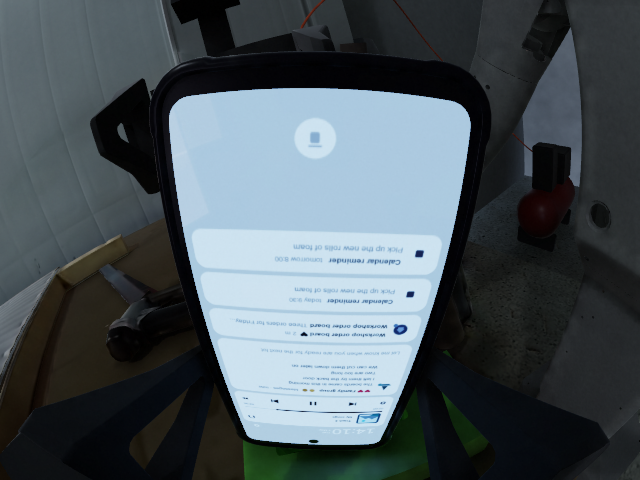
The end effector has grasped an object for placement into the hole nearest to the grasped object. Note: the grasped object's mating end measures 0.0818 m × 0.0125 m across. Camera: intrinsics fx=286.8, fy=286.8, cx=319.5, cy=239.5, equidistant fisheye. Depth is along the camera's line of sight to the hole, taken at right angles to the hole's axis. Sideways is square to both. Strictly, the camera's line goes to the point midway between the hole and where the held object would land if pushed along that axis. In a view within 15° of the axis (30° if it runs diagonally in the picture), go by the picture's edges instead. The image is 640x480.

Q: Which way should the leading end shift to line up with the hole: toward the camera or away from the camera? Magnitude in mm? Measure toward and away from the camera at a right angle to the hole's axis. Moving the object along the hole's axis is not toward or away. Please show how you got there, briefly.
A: Leading end at (313, 442), hole at (340, 431)
Gap along the axis ≈ 10.5 mm
Pushed straight in, it lands at (318, 448)
Its miss has a component of 4.5 px toward the camera
Scale that way ≈ 1.43 px/mm
Offset = 4.5 / 1.43 = 3.1 mm
=> away, 3.1 mm
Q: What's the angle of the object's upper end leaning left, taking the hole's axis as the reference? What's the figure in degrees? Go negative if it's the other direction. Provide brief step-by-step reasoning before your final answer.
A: Leading end at (313, 442)
50 mm back along its center line: (314, 399)
If it were straight, that would be at (284, 400)
The difference has a component of 26.4 px right
At about 2.28 px/mm, that's 26.4 / 2.28 = 11.6 mm
Its upper end leans asin(11.6 / 50) = 13° that way, so its leading end points left
=> -13
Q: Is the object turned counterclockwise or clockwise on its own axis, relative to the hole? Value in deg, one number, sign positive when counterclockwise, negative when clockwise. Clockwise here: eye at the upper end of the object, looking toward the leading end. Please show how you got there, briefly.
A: Across its leading end, its midline runs from (254, 437) to (373, 441)
Matched to the hole, that would run from (254, 448) to (371, 430)
So it's rolled about 13° clockwise
=> -13
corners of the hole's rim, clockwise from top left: (274, 438), (401, 400), (409, 417), (276, 456)
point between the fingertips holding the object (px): (314, 358)
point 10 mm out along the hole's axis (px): (337, 424)
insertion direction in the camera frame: [0.24, 0.86, 0.44]
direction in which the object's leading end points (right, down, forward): [-0.02, 0.89, 0.45]
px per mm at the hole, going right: 1.7
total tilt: 15 degrees
